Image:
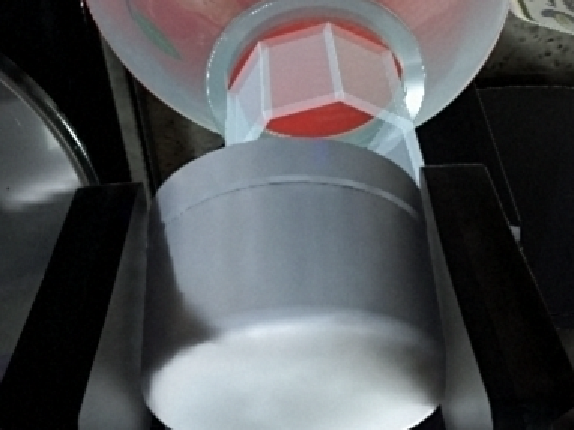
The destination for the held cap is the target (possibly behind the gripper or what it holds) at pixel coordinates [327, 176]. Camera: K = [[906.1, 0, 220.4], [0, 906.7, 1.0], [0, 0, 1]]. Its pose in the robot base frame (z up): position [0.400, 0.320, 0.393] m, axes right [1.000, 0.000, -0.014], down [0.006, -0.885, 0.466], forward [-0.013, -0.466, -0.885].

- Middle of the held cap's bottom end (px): (285, 220)
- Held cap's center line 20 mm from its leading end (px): (299, 396)
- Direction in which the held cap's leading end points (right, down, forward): [-0.01, -0.68, 0.74]
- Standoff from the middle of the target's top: 12 mm
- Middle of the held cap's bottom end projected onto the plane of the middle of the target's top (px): (280, 154)
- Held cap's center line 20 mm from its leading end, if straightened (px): (296, 365)
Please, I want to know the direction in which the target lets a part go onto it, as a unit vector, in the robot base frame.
[0.00, 0.00, -1.00]
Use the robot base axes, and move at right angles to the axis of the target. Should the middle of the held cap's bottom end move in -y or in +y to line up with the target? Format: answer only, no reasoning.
-y
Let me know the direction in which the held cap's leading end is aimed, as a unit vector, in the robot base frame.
[-0.03, 0.25, -0.97]
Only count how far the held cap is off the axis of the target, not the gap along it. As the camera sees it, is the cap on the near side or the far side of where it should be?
the near side
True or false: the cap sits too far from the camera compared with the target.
False
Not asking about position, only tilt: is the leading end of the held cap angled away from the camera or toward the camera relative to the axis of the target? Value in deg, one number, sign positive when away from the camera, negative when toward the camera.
-14.8
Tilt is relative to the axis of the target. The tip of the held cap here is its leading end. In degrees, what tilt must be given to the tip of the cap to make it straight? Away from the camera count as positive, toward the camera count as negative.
+14.8°
